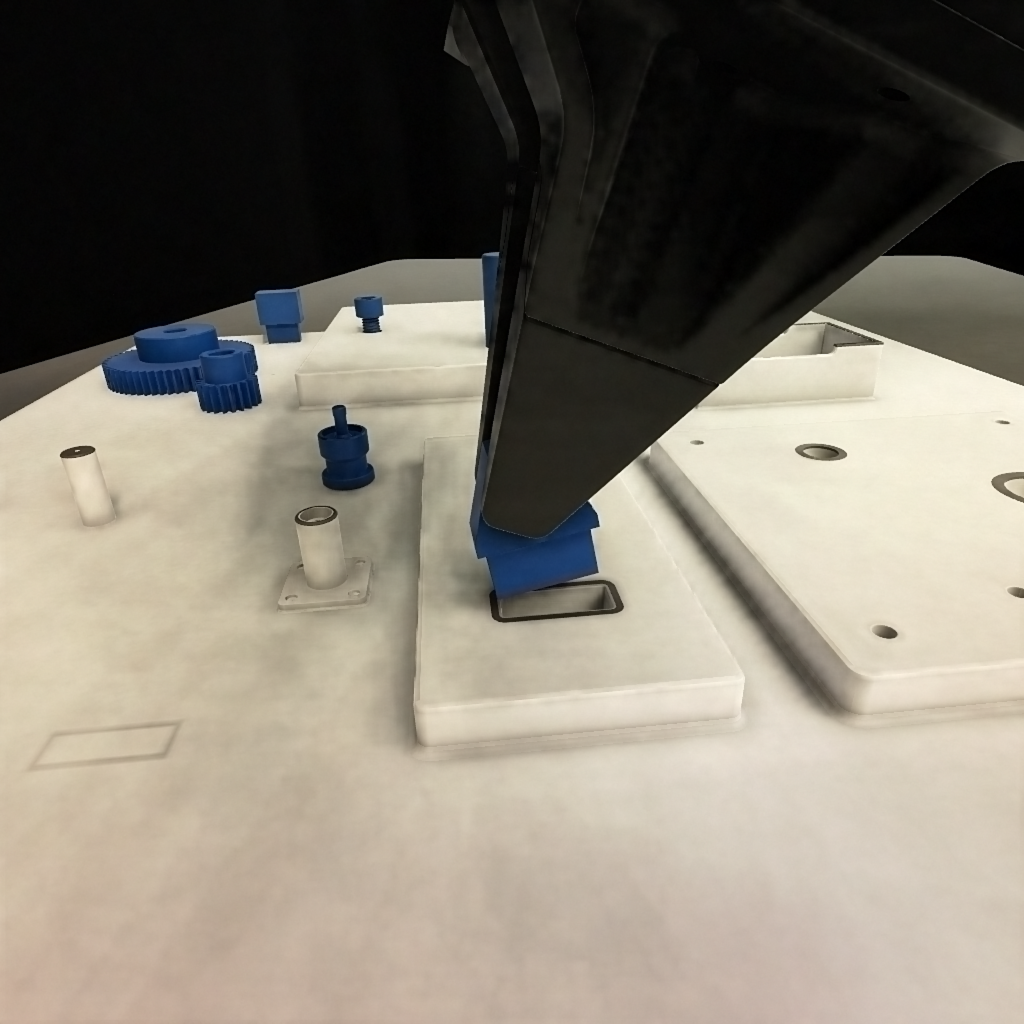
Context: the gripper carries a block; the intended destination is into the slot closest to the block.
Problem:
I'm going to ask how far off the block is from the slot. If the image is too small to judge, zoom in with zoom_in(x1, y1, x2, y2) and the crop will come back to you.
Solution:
zoom_in(380, 430, 640, 690)
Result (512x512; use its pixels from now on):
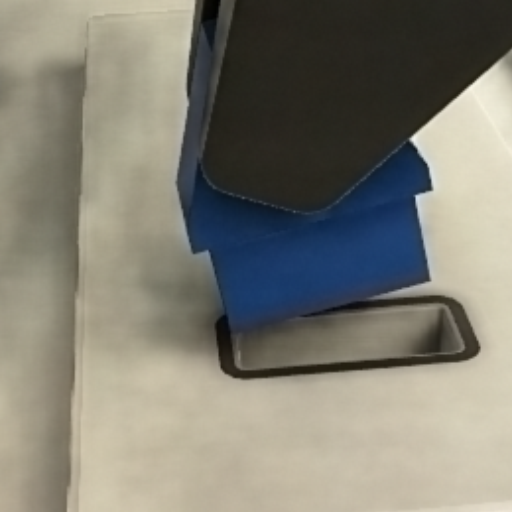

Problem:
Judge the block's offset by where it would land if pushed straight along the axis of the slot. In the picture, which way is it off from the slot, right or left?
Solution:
left

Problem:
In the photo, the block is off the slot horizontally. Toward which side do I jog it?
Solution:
The right side

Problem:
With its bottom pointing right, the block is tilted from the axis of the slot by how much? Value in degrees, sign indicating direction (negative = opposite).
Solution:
+11

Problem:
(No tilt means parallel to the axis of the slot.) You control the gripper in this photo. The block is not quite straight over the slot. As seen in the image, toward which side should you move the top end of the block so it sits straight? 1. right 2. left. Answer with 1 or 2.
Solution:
1

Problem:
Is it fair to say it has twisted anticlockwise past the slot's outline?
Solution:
Yes

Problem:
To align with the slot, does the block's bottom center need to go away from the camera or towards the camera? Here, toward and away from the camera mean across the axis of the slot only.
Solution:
Towards

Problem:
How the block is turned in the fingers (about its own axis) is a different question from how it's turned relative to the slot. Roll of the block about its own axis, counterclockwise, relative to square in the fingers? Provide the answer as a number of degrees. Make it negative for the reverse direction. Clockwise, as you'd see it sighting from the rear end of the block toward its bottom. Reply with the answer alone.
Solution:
+1

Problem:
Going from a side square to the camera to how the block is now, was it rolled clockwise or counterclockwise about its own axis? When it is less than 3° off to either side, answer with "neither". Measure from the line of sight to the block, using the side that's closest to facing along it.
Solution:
Counterclockwise
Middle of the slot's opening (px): (345,335)
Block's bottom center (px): (324,289)
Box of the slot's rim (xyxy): [234, 304, 460, 367]
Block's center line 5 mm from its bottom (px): (313,241)
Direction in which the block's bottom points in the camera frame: [0.21, 0.88, 0.42]
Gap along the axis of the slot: 4.5 mm
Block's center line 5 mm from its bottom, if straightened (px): (323,240)
